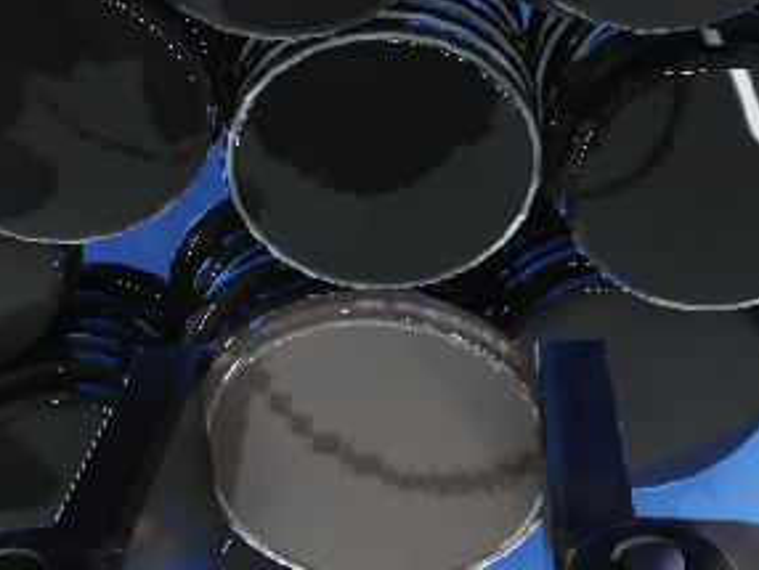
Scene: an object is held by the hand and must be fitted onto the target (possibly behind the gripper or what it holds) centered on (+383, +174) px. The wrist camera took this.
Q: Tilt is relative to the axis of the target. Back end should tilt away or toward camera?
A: away

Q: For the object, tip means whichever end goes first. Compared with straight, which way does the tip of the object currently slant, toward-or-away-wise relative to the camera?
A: Away from the camera

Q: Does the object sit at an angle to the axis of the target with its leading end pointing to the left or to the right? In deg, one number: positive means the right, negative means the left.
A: 4

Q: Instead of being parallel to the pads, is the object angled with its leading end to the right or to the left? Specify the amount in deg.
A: 0°

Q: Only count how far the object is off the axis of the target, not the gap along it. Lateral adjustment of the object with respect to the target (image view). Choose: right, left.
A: Right

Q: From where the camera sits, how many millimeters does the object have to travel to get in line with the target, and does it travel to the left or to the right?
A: 1 mm, to the right

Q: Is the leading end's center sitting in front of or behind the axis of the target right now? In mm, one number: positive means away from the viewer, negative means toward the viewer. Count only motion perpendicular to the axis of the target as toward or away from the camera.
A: 9
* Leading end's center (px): (377, 433)
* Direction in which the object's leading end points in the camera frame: [0.07, -0.44, 0.89]
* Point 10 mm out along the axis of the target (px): (384, 230)
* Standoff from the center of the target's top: 30 mm
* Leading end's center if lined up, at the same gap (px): (387, 362)
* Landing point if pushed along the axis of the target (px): (375, 239)
